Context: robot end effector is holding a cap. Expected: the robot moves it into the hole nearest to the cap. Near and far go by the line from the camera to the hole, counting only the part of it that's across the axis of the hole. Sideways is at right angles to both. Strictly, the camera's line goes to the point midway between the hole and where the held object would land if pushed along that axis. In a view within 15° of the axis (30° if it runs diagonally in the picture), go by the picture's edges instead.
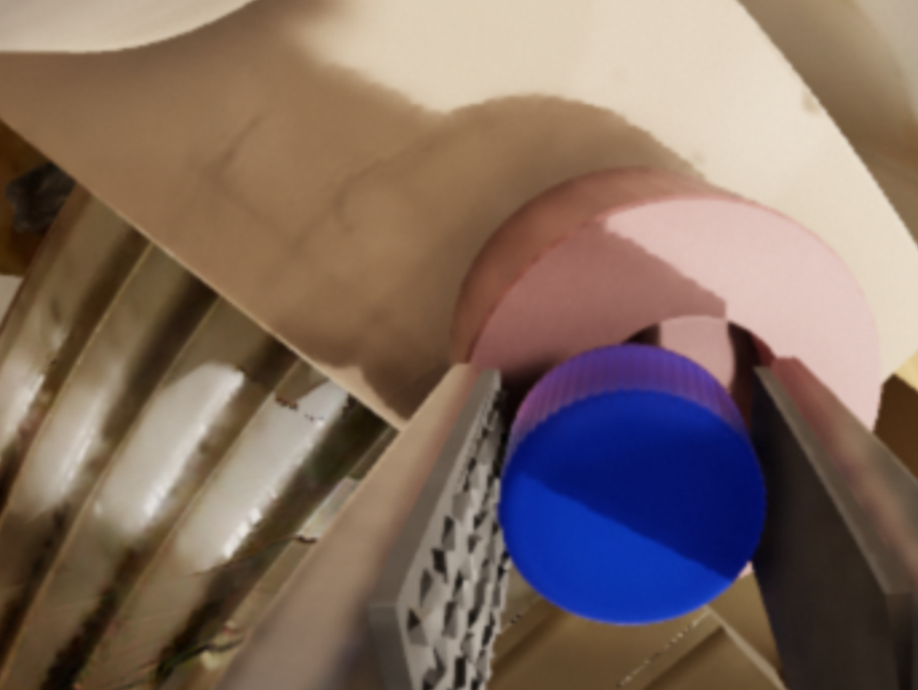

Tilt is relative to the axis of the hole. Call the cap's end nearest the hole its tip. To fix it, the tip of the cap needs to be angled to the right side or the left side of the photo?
It needs to be angled to the left side.
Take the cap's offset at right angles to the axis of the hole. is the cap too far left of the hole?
yes
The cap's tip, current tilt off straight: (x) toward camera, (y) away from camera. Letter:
y
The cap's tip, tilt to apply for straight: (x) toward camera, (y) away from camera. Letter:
x
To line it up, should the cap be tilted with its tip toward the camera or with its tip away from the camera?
Tilt it 8° with its tip toward the camera.
